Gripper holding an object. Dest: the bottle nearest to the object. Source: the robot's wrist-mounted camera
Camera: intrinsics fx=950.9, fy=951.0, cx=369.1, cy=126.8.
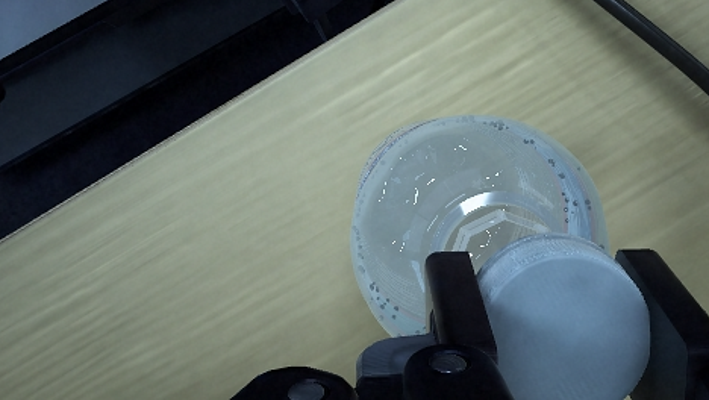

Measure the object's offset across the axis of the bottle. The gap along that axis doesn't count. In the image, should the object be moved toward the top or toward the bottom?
Top
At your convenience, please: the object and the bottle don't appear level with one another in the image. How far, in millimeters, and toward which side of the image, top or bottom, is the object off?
Toward the bottom, 2.5 mm
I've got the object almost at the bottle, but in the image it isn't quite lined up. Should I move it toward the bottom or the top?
top
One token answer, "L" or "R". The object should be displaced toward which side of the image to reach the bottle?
L
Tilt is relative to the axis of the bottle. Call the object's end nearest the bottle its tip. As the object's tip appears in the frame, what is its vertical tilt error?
Tip tilted up
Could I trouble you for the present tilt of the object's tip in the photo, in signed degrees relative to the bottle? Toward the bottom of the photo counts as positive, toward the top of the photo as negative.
-4°
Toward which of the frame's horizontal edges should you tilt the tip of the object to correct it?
Toward the bottom edge
